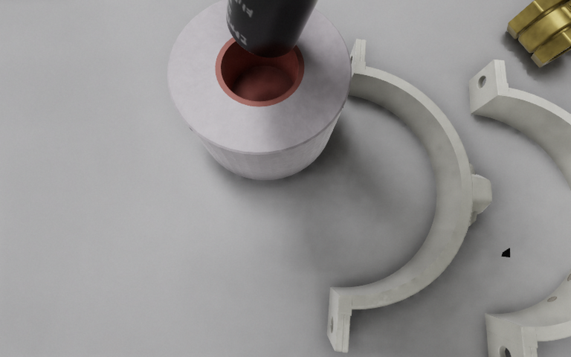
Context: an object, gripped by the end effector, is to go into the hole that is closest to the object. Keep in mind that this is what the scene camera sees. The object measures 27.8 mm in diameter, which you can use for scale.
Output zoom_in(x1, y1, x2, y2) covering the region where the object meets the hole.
zoom_in(180, 0, 330, 150)
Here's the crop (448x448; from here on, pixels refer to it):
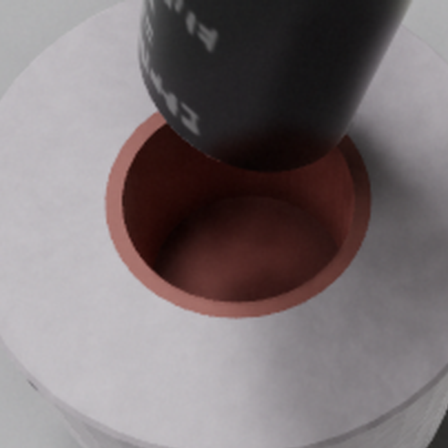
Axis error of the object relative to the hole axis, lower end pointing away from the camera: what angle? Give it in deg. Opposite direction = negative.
5.6
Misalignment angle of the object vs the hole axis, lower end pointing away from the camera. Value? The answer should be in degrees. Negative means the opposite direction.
5.6
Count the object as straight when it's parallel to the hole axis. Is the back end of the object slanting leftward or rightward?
It slants rightward.
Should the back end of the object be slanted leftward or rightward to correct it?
It should be slanted leftward.
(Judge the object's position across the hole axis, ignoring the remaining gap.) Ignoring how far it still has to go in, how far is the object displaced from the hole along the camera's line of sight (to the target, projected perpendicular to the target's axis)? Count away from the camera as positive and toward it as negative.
+9.2 mm
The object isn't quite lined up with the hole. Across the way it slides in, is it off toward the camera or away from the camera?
away
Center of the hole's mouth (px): (238, 197)
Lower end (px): (249, 76)
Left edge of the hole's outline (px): (122, 208)
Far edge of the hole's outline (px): (228, 100)
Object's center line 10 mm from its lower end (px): (267, 15)
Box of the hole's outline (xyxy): [122, 100, 353, 302]
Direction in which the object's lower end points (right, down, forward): [-0.29, 0.16, 0.94]
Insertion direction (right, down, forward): [-0.01, 0.23, 0.97]
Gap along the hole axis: 10.9 mm
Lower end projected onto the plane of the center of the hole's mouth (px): (254, 138)
